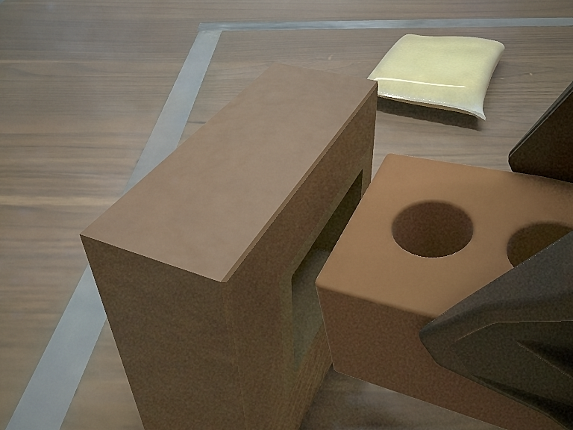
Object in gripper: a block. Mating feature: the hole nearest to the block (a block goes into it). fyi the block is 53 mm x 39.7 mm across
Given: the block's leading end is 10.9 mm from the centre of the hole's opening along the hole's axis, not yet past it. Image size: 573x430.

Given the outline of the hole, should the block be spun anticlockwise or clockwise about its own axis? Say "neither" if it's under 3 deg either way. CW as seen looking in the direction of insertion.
clockwise

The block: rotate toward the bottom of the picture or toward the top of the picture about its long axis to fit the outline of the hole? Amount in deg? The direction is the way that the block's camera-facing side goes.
7 deg up

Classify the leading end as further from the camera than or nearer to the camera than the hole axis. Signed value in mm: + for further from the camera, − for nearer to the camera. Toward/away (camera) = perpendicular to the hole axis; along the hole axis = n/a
-10

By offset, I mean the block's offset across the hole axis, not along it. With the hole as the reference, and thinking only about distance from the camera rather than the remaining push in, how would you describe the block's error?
Closer to the camera than the target

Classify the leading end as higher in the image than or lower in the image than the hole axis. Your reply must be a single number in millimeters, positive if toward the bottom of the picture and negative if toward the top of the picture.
-5

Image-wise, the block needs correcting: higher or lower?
Lower

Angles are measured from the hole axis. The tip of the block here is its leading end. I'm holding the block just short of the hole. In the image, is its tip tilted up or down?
Down

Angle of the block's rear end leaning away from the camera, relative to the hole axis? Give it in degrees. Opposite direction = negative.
-5

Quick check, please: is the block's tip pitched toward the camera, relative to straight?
No

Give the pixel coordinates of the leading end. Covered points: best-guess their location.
(360, 259)

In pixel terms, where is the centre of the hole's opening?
(329, 267)

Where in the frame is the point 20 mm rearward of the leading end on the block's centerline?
(427, 276)

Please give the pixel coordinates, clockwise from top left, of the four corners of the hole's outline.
(362, 167), (356, 260), (294, 373), (291, 277)

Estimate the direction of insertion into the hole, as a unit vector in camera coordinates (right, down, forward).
[-0.90, -0.25, 0.35]

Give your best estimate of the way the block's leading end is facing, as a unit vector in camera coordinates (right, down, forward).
[-0.88, -0.20, 0.44]

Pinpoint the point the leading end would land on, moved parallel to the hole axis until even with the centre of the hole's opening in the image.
(325, 249)
